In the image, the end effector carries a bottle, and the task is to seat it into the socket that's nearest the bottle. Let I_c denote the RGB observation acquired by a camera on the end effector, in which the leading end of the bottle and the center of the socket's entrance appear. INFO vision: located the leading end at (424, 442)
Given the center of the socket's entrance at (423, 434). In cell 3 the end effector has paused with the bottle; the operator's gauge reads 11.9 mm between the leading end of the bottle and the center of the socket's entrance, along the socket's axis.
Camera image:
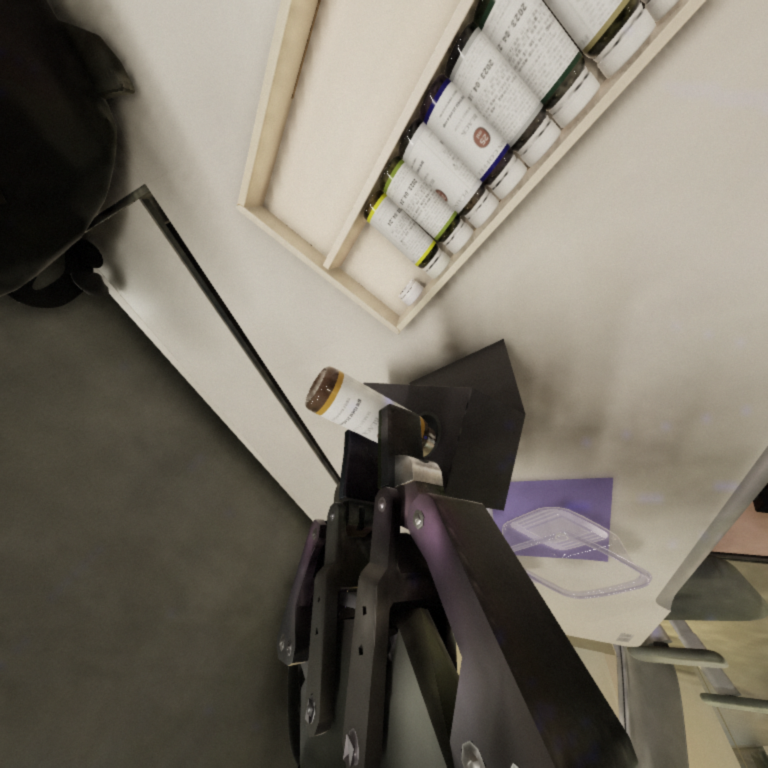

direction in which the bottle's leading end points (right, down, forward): [0.79, 0.47, 0.39]
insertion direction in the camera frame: [0.81, 0.33, 0.49]
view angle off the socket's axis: 48.9 degrees
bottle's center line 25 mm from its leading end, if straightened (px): (391, 432)
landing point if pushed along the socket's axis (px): (438, 446)

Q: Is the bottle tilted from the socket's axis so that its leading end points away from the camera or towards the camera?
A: towards

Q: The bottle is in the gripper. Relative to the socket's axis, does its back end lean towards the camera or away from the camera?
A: away

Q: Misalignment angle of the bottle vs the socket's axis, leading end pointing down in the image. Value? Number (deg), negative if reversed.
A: 8.6

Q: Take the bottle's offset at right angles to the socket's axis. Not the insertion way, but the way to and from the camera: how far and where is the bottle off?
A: 17 mm too close to the camera

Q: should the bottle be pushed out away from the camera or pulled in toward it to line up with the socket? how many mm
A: pushed out away from the camera, 17 mm
